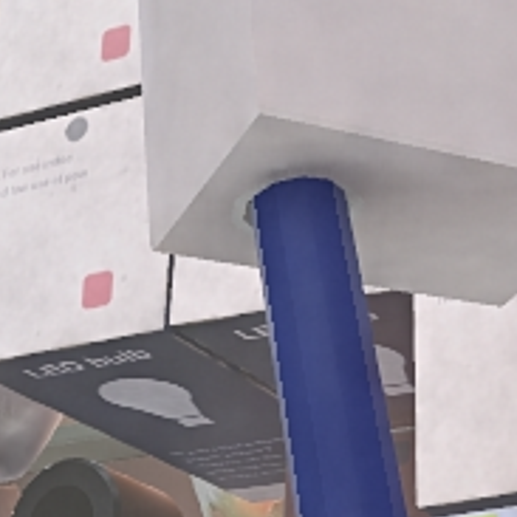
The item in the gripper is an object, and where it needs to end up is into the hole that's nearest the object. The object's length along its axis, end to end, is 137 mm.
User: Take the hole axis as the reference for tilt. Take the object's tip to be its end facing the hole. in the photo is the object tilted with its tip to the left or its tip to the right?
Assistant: left
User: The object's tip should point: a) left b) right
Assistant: b
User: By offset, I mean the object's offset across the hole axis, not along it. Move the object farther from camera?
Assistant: Yes
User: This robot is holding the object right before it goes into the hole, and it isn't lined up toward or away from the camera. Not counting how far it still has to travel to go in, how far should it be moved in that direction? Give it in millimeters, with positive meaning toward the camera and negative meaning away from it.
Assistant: -5.5 mm
